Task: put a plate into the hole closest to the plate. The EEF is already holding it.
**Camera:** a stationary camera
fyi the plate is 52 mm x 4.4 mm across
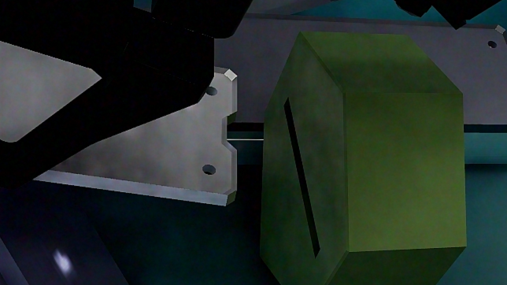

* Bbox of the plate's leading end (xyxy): [234, 72, 238, 203]
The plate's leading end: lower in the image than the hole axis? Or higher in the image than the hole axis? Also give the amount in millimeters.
Higher, 11.8 mm
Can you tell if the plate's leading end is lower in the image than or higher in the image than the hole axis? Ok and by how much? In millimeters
Higher, 11.8 mm
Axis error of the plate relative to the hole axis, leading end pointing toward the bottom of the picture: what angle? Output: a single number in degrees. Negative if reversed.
9.1
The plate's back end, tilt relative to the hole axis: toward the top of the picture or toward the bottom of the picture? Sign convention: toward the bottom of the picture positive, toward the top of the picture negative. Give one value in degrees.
-9.1
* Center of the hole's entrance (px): [301, 174]
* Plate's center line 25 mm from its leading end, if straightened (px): [151, 135]
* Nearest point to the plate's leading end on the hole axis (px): [244, 175]
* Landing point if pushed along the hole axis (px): [291, 135]
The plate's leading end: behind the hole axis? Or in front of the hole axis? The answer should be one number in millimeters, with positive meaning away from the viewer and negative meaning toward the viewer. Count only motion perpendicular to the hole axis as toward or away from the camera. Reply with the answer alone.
8.5
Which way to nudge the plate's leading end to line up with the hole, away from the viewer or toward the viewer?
Toward
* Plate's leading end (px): [236, 135]
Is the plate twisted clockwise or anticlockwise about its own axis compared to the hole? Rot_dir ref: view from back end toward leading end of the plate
Anticlockwise
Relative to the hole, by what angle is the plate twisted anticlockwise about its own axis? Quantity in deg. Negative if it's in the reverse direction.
9.6
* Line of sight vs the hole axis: 71.5 degrees
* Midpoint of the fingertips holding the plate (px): [3, 108]
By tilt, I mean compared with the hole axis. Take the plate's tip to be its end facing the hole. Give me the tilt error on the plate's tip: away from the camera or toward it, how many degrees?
Toward the camera, 6.3°
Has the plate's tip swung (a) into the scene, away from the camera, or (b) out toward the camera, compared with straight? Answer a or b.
b
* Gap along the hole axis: 17.1 mm
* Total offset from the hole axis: 14.5 mm
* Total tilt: 11.1 degrees
